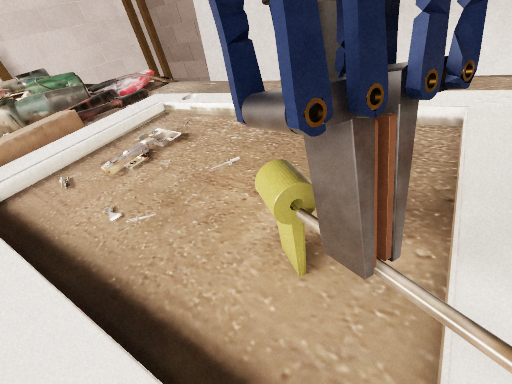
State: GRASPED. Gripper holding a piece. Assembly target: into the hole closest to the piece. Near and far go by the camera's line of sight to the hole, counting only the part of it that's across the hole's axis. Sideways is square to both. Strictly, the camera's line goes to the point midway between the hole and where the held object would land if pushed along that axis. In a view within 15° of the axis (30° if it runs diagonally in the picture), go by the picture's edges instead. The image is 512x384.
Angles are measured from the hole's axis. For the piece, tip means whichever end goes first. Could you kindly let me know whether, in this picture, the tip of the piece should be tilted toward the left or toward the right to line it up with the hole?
The tip should be tilted toward the right.

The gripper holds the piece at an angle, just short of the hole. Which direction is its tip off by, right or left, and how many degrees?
Left, 12.6 degrees

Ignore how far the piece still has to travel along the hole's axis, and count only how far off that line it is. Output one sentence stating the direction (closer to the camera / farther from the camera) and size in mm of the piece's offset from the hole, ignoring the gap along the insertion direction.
The piece is 4.8 mm farther from the camera.

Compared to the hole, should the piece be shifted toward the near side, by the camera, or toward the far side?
Toward the near side, 4.8 mm.

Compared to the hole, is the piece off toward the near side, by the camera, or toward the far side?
Toward the far side, 4.8 mm.
